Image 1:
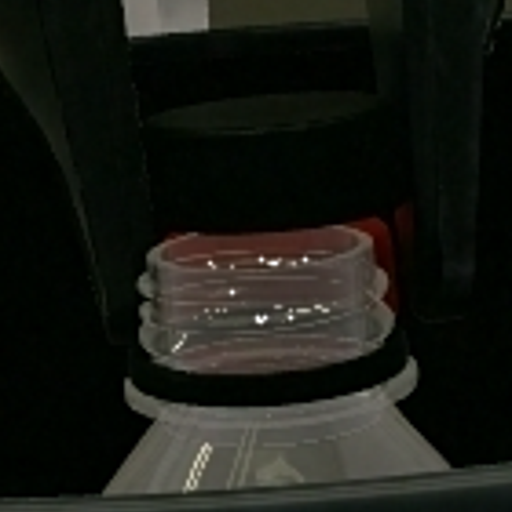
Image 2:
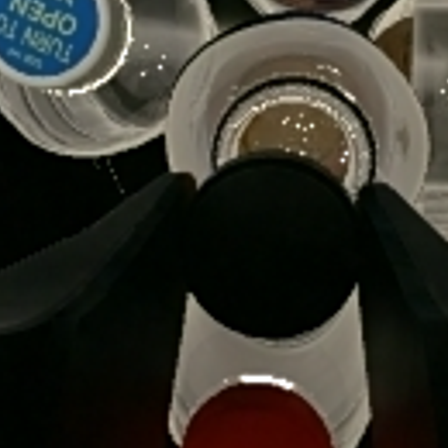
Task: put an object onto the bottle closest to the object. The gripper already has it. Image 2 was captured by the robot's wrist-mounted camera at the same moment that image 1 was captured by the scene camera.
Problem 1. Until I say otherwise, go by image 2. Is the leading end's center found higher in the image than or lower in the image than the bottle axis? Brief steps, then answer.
Leading end at (272, 235), bottle at (292, 165)
Gap along the axis ≈ 1.5 mm
Pushed straight on, it lands at (272, 234)
Its miss has a component of 69.4 px toward the bottom of the picture
Scale that way ≈ 5.74 px/mm
Offset = 69.4 / 5.74 = 12.1 mm
Answer: lower
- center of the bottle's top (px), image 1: (258, 246)
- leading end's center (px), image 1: (276, 208)
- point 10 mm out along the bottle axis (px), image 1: (251, 157)
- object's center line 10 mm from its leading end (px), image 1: (268, 123)
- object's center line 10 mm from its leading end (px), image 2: (270, 249)
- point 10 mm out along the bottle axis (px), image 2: (291, 171)
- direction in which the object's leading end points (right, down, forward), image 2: [0.07, -0.09, 0.99]
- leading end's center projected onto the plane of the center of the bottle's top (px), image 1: (277, 221)
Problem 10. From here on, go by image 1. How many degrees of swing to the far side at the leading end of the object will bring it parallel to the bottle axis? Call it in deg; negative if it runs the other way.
1
